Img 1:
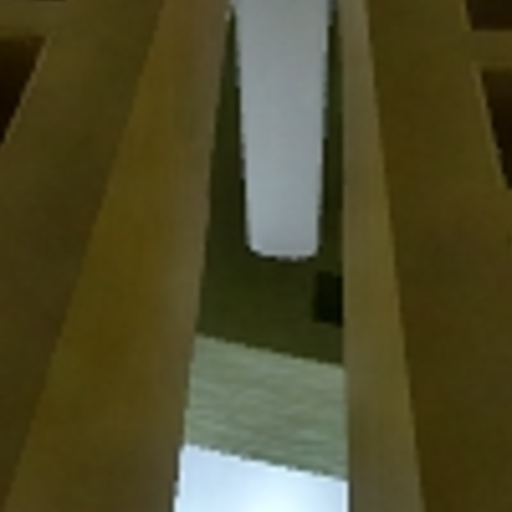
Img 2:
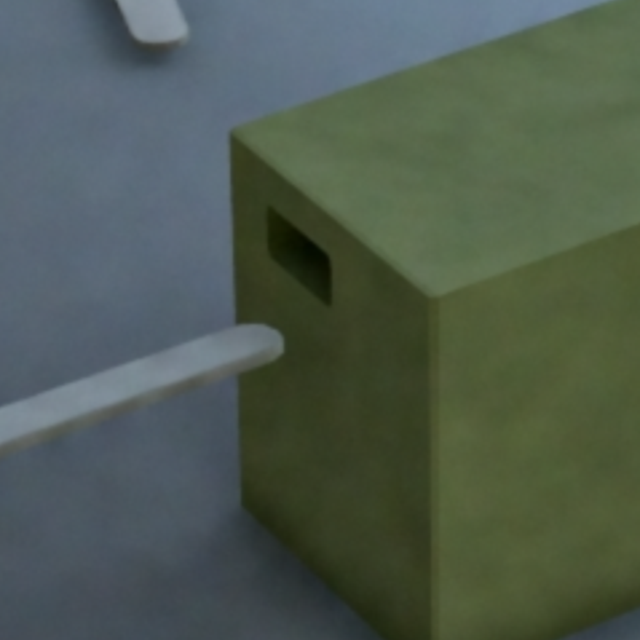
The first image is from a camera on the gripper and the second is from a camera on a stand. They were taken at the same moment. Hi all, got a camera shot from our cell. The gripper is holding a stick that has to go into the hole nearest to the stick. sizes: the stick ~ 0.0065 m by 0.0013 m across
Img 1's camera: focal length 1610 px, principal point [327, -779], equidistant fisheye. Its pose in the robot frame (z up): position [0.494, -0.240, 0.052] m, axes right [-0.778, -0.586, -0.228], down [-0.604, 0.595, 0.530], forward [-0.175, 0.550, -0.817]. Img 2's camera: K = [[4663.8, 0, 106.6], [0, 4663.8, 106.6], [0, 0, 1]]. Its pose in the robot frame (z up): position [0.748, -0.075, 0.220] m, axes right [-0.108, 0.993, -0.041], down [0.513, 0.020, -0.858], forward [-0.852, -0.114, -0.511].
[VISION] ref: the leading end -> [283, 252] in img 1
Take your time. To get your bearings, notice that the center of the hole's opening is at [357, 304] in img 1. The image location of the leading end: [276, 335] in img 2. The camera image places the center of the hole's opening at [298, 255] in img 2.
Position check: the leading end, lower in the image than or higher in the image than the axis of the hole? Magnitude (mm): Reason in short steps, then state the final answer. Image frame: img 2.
Leading end at [276, 335], hole at [298, 255]
Gap along the axis ≈ 7.1 mm
Pushed straight in, it lands at [346, 310]
Its miss has a component of 67.1 px toward the bottom of the picture
Scale that way ≈ 11.47 px/mm
Offset = 67.1 / 11.47 = 5.9 mm
So: 5.9 mm lower
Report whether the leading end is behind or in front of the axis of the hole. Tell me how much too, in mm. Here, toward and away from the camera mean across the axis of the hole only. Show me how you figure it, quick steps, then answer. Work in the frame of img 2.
Img 2: leading end at [276, 335], hole at [298, 255]
Img 1: leading end at [283, 252], hole at [357, 304]
Let g be the gap along the axis, d the offset away from img 2's camera, and s the offset downward in img 2
s ≈ 5.9 mm
In img 2 it looks 4.1 mm out along the axis: 0.9 g + 0.44 d = 4.1
In img 1 it looks -7.5 mm across the axis (right is positive): 0.87 d - 0.5 s = -7.5
Solving: g = 7.1 mm, d = -5.2 mm
So: 5.2 mm in front
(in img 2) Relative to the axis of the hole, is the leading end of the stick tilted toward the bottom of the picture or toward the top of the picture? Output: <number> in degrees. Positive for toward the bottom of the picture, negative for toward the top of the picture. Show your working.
Leading end at [276, 335]
20 mm back along its center line: [74, 406]
If it were straight, that would be at [75, 407]
The difference has a component of 1.4 px toward the top of the picture
At about 11.87 px/mm, that's 1.4 / 11.87 = 0.1 mm
Its tail end leans asin(0.1 / 20) = 0° that way
So: 0
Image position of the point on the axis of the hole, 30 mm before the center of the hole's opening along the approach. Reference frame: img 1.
[368, 197]
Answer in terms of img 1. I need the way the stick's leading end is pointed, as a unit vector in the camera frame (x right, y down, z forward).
[-0.02, 0.83, 0.55]
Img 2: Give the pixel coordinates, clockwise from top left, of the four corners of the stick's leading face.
[259, 318], [292, 339], [294, 352], [261, 331]
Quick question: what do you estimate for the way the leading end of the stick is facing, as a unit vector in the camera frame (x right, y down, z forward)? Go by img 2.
[0.87, -0.28, 0.41]
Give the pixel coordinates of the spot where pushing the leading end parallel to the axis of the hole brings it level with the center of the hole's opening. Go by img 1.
[284, 275]
